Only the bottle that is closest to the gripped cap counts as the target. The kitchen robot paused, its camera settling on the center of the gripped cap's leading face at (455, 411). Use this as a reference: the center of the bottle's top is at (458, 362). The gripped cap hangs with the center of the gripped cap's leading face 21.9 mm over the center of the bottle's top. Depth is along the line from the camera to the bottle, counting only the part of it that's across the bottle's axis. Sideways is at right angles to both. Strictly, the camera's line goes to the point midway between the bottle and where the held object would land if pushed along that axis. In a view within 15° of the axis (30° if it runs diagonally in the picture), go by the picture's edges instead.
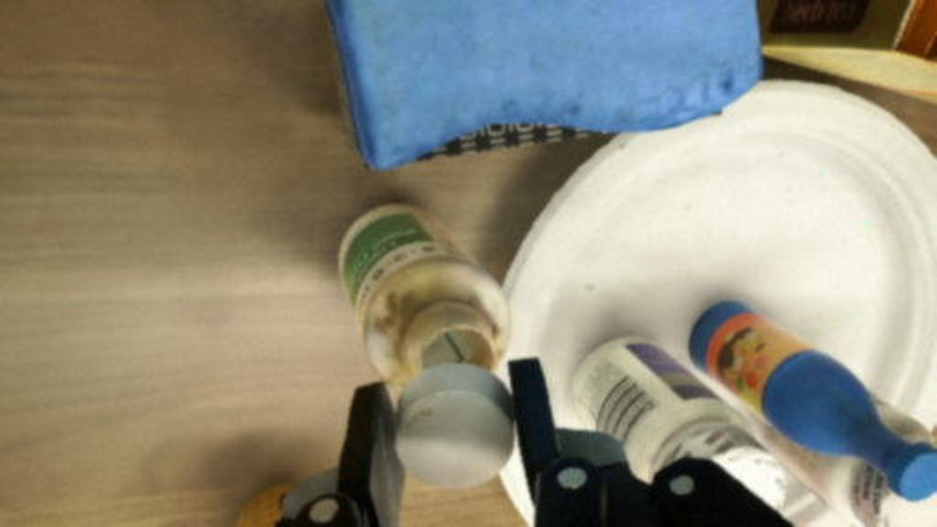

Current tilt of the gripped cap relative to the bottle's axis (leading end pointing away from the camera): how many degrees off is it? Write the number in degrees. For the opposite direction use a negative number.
-2
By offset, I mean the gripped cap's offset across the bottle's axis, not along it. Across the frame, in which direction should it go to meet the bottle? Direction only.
right
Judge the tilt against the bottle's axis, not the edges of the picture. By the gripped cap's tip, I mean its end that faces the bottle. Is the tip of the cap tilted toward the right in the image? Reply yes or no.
yes
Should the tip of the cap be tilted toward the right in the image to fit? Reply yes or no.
no
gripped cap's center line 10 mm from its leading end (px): (455, 439)
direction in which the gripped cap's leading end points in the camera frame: [-0.02, -0.45, 0.90]
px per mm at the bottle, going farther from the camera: 3.5
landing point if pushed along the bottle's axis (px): (434, 372)
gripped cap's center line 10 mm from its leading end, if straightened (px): (466, 432)
